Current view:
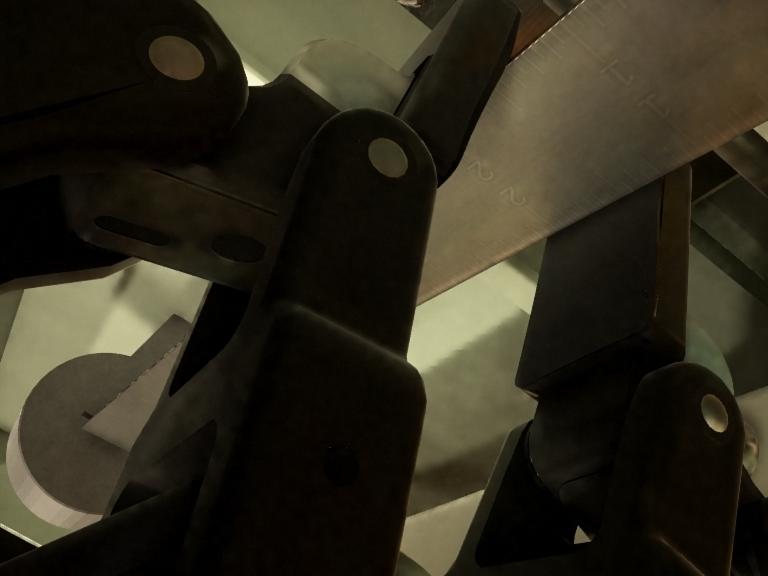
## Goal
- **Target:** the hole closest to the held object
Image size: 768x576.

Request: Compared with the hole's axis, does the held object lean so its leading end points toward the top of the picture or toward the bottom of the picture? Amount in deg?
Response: 7° up
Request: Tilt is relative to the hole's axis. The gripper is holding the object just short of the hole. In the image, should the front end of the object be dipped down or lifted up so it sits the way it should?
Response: down
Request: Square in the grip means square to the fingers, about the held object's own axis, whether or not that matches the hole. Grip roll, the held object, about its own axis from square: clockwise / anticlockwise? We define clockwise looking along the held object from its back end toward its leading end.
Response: Anticlockwise
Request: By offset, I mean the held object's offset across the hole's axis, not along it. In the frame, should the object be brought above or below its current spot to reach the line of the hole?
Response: Above
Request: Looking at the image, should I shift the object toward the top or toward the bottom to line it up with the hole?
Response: Shift it toward the top of the image.
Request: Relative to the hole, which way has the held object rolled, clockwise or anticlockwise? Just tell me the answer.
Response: Anticlockwise
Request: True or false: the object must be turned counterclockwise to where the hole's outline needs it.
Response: False
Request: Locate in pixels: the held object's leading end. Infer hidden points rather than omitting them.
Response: (109, 440)
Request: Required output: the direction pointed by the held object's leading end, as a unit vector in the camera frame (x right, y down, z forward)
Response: [-0.53, 0.32, 0.79]
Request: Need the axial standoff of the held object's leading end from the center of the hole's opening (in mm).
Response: 5.4
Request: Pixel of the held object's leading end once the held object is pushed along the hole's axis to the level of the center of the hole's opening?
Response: (106, 444)
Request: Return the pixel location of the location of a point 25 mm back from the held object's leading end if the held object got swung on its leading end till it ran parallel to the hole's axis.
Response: (124, 423)
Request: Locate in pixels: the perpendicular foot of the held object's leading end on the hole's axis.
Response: (113, 426)
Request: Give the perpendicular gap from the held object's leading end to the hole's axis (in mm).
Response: 6.6
